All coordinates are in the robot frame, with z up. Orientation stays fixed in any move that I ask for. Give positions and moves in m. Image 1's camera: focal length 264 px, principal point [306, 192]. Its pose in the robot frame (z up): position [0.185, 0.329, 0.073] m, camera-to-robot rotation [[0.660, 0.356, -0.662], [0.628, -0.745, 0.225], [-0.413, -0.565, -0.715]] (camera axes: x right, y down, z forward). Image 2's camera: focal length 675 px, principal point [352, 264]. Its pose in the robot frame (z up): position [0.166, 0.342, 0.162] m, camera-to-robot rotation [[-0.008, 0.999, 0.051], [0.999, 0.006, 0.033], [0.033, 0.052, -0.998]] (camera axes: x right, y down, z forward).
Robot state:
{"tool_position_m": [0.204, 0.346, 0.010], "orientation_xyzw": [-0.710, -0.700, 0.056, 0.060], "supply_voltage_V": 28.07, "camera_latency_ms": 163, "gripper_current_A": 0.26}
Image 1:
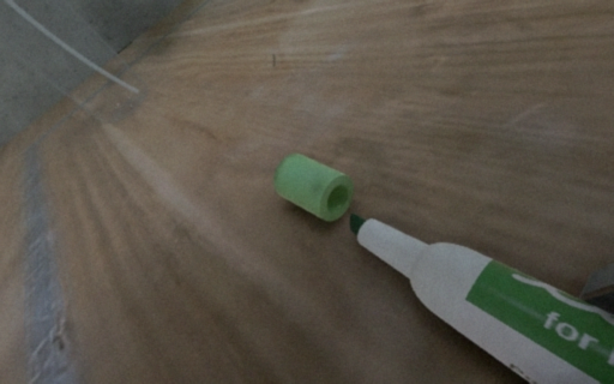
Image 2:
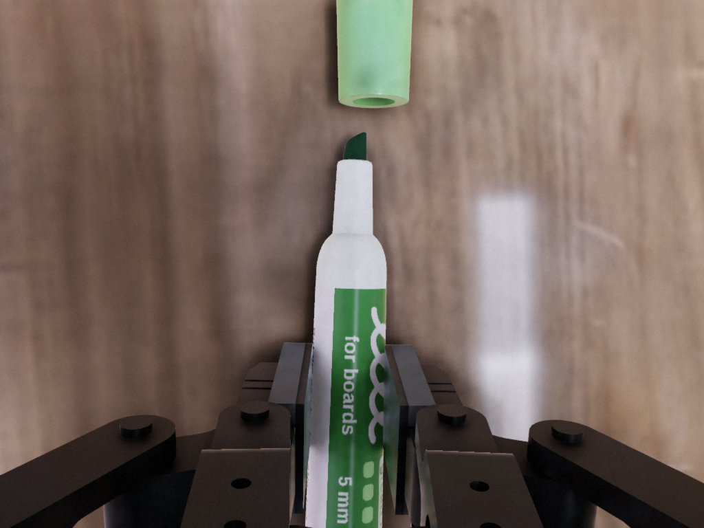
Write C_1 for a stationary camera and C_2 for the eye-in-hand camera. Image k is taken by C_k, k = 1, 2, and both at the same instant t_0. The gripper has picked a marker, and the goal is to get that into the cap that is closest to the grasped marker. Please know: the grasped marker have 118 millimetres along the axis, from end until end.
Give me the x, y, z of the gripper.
[0.204, 0.346, 0.010]

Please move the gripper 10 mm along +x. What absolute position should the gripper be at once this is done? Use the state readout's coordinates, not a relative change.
[0.214, 0.346, 0.010]

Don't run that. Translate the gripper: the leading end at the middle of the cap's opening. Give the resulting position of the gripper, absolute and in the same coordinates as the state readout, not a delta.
[0.197, 0.349, 0.012]
